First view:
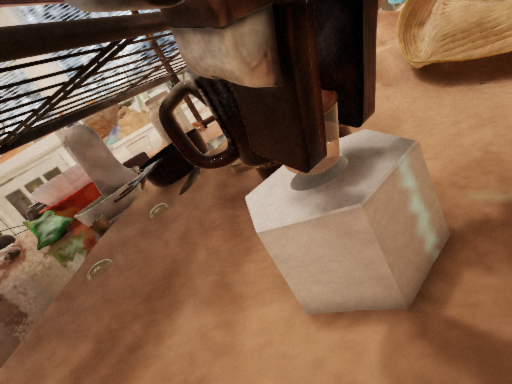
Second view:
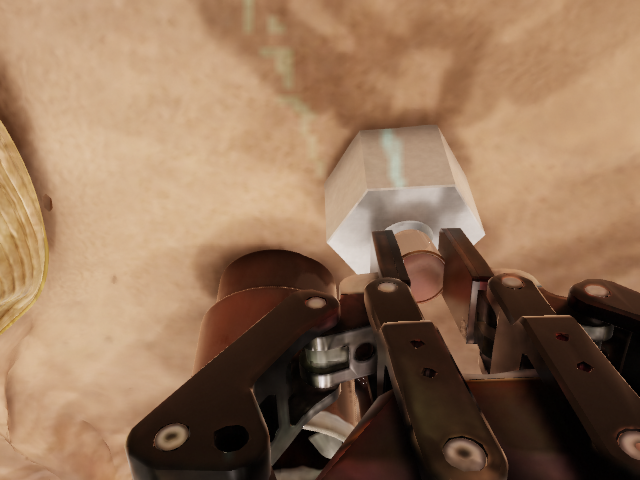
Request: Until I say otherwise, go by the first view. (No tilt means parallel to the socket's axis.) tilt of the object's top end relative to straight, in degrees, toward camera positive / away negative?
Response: +18°
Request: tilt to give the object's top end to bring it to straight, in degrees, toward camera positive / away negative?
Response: -18°
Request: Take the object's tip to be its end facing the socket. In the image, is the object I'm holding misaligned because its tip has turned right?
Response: No
